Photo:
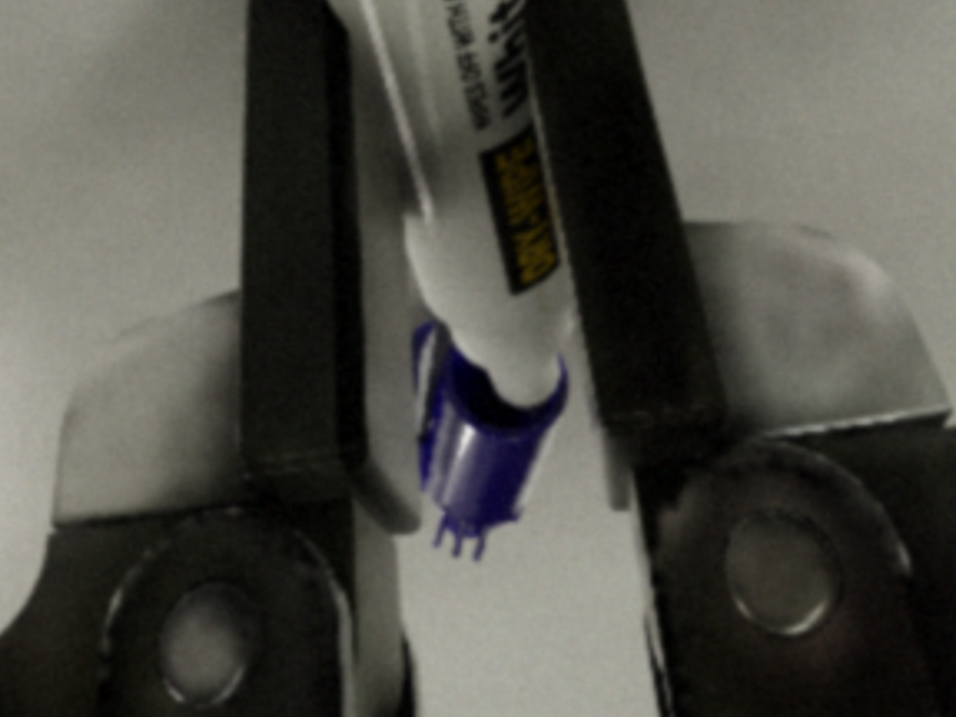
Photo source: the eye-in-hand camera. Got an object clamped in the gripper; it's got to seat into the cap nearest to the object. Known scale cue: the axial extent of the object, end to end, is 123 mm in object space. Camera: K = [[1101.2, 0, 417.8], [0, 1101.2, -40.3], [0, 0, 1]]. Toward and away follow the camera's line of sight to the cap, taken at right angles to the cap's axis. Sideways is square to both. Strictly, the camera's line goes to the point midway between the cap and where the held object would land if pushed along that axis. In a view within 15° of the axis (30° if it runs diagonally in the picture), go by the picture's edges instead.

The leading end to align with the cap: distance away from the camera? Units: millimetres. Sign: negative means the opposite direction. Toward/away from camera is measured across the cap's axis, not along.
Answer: 7
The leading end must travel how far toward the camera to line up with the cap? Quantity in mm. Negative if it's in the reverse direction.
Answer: -7
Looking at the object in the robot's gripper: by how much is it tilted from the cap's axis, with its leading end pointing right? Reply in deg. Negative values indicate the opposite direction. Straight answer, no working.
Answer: 15
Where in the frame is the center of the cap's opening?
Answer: [506, 375]
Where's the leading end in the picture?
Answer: [533, 406]
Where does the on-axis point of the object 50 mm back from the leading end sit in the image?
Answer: [463, 114]
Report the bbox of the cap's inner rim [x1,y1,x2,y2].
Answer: [452, 325, 559, 428]
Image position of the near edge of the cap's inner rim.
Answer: [489, 425]
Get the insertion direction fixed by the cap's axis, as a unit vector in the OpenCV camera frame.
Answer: [-0.09, 0.74, 0.67]
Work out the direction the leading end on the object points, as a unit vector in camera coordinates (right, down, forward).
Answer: [0.18, 0.73, 0.65]
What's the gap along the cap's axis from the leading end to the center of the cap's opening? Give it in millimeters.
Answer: 8 mm
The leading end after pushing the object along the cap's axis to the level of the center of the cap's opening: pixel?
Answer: [521, 440]
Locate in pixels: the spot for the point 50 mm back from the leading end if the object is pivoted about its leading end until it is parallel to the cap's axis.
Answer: [636, 115]
